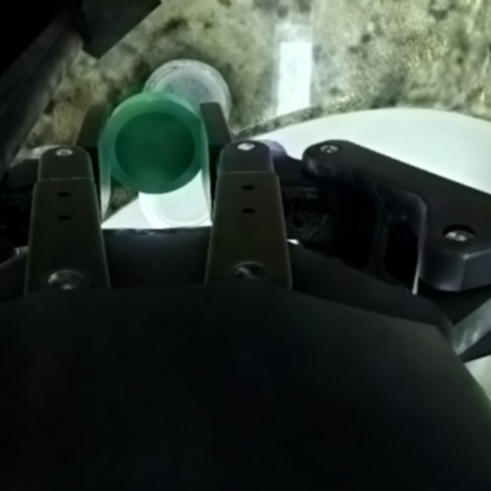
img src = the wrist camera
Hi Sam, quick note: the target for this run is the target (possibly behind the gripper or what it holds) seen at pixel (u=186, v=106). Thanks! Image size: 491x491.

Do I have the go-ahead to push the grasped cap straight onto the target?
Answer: Not yet. Swing the grasped cap's tail end 11° toward the top of the picture, pivoting on its leading end. Shift the grasped cap 10 mm to the right and 8 mm toward the top of the picture. Then push it straight on.
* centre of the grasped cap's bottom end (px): (154, 138)
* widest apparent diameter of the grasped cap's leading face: 100 px
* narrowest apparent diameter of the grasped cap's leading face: 91 px

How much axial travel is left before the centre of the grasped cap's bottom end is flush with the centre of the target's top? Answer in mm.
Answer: Unclear from nearly end-on: about 8 to 29 mm. A side view would settle it.
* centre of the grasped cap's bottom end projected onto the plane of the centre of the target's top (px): (155, 130)
